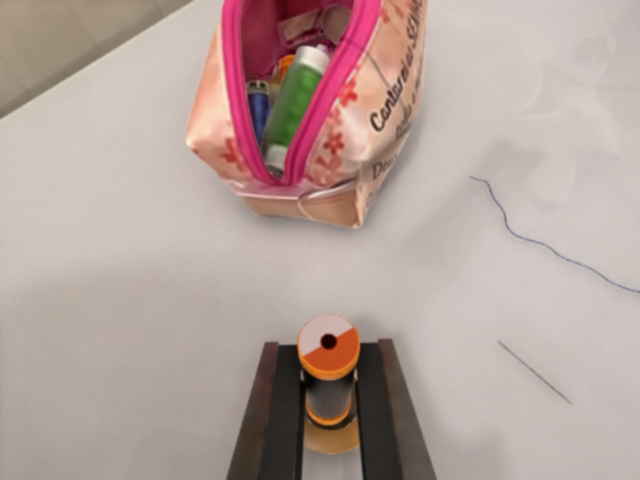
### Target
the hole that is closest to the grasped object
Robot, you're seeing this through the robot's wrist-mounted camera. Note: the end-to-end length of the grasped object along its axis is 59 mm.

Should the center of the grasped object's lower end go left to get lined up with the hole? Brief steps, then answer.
Lower end at (328, 401), hole at (329, 391)
Gap along the axis ≈ 3.1 mm
Pushed straight in, it lands at (328, 401)
Its miss has a component of 1.7 px left
Scale that way ≈ 2.48 px/mm
Offset = 1.7 / 2.48 = 0.7 mm
Answer: No
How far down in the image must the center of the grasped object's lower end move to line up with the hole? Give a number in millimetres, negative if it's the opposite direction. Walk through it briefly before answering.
Lower end at (328, 401), hole at (329, 391)
Gap along the axis ≈ 3.1 mm
Pushed straight in, it lands at (328, 401)
Its miss has a component of 10.6 px down in the image
Scale that way ≈ 2.65 px/mm
Offset = 10.6 / 2.65 = 4.0 mm
Answer: -4.0
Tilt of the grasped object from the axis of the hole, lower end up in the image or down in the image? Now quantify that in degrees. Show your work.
Lower end at (328, 401)
50 mm back along its center line: (328, 353)
If it were straight, that would be at (327, 391)
The difference has a component of 38.9 px up in the image
At about 3.61 px/mm, that's 38.9 / 3.61 = 10.8 mm
Its rear end leans asin(10.8 / 50) = 12° that way, so its lower end points down in the image
Answer: 12 degrees down
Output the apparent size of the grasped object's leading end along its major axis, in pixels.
46
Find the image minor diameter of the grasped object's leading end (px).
44
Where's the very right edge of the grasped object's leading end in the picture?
(350, 401)
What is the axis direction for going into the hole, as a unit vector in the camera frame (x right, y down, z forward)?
[0.02, 0.42, 0.91]
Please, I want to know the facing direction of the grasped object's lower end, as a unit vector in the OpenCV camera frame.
[0.01, 0.60, 0.80]
